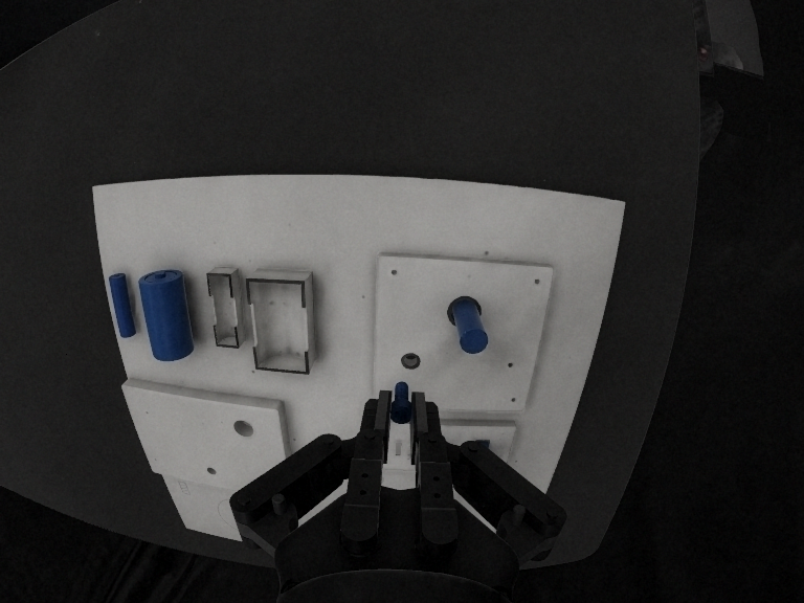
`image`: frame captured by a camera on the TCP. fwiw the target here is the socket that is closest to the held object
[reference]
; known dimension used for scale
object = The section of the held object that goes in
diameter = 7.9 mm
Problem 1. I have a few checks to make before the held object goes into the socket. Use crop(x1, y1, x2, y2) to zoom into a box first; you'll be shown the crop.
crop(340, 320, 450, 430)
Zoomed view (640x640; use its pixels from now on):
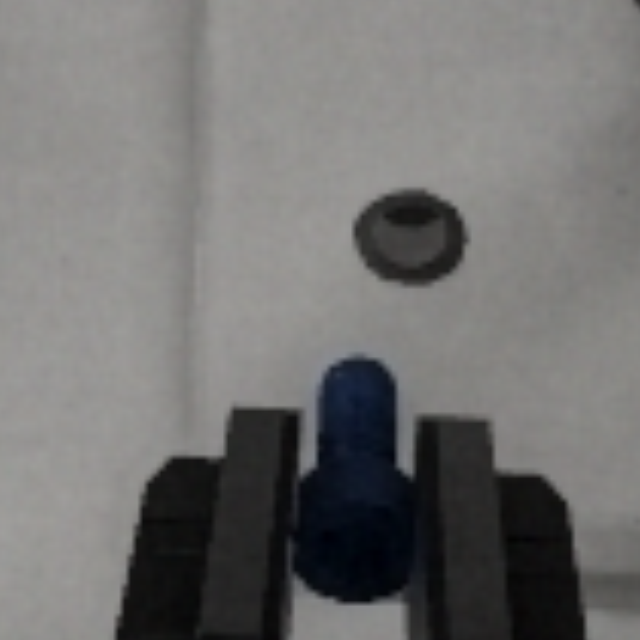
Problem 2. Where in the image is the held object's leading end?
(358, 388)
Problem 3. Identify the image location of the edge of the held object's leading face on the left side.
(319, 387)
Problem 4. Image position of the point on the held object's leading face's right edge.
(398, 389)
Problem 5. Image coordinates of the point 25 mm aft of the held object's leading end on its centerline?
(355, 536)
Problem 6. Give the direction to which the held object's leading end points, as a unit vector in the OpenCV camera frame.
[0.01, -0.37, 0.93]
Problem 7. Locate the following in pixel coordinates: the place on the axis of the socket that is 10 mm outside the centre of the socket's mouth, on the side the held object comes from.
(410, 283)
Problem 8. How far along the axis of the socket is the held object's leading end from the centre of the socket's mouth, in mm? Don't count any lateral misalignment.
33.9 mm
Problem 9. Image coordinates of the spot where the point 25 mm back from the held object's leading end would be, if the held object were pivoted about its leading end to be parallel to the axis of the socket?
(351, 536)
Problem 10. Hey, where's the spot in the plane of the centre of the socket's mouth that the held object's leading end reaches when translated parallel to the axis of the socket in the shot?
(367, 224)
